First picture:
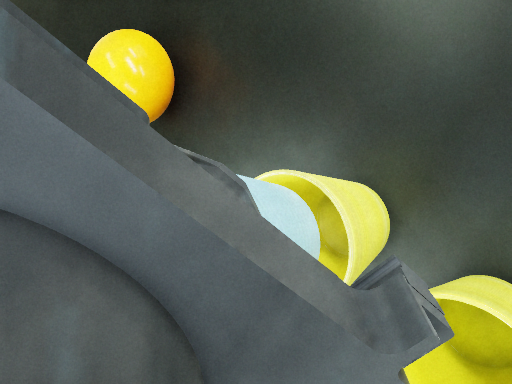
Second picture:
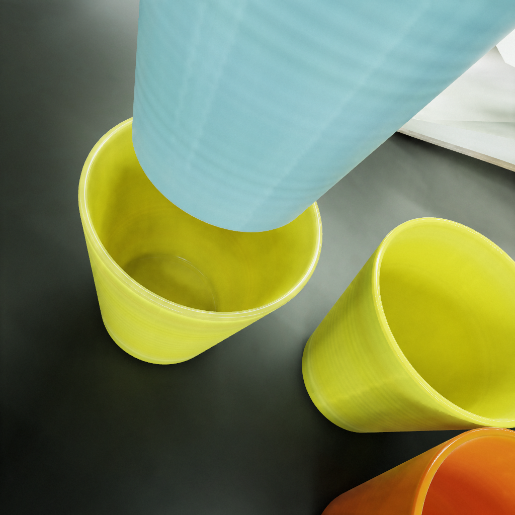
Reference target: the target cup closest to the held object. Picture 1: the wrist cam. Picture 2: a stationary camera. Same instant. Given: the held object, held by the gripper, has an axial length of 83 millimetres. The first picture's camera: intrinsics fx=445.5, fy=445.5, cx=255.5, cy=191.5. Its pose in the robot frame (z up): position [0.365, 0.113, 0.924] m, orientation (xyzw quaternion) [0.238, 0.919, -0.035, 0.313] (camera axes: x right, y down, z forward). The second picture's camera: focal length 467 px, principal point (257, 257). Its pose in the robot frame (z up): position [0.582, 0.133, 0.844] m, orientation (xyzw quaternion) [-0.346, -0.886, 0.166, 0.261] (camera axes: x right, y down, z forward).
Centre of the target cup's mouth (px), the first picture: (284, 244)
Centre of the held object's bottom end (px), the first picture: (270, 239)
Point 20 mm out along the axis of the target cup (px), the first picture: (262, 251)
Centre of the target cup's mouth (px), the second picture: (211, 202)
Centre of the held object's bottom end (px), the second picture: (225, 156)
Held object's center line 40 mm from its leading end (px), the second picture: (286, 37)
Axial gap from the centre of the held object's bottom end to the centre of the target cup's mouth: 15 mm
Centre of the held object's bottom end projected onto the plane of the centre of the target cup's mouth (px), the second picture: (212, 187)
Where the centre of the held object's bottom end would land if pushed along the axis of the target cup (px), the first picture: (286, 234)

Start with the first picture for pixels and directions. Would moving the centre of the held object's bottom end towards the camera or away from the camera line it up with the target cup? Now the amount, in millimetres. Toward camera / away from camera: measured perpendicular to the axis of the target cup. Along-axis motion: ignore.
Away, 4 mm

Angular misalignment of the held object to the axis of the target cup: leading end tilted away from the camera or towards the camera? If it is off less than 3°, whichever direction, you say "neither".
Away

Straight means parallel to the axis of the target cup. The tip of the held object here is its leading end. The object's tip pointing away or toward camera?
away

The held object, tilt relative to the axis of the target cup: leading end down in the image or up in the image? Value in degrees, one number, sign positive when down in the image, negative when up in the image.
1

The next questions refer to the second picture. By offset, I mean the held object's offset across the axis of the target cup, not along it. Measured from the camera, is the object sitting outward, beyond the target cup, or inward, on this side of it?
Outward
